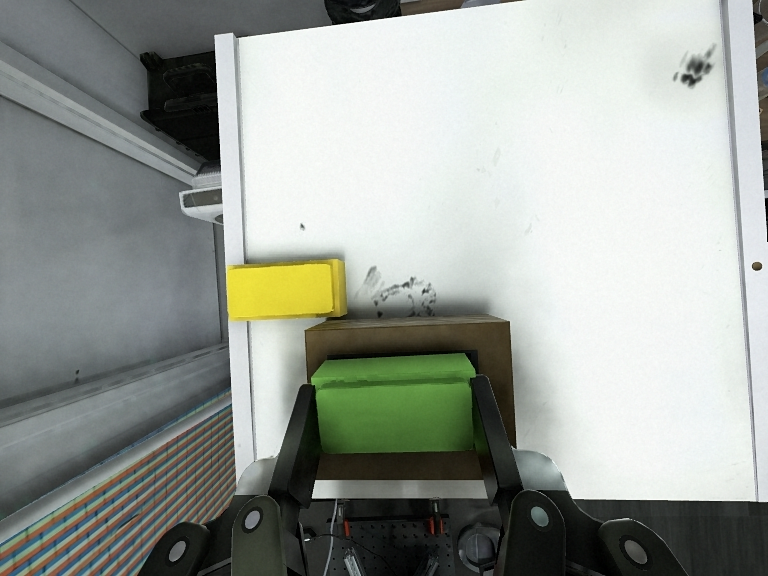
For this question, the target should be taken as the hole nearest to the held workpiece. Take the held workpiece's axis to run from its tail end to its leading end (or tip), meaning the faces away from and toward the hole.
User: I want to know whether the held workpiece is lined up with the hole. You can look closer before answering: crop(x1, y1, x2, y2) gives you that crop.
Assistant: crop(250, 240, 530, 520)
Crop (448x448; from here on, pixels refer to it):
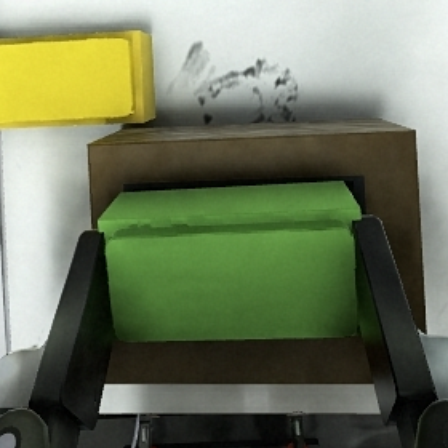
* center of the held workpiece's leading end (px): (233, 240)
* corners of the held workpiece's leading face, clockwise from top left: (120, 192), (343, 180), (349, 289), (131, 295)
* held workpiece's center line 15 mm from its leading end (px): (231, 267)
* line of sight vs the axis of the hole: 21°
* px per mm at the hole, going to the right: 3.4
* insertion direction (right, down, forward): [0.08, 0.00, 1.00]
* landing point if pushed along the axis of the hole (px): (233, 237)
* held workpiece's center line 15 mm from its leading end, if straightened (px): (231, 262)

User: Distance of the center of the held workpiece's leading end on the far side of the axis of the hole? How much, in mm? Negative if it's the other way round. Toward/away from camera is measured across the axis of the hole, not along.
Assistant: -0.6

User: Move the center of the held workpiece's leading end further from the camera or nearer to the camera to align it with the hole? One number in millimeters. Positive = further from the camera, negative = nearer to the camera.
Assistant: +0.6

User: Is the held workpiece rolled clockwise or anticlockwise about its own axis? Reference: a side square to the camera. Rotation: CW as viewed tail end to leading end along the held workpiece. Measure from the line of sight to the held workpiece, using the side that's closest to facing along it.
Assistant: anticlockwise

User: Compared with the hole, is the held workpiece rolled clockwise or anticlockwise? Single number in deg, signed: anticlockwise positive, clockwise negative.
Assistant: +1

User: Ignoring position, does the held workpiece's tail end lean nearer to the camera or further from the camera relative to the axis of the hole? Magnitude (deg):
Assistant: 5° further

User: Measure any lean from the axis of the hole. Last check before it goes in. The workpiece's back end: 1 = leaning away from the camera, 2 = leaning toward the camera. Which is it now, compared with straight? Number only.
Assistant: 1
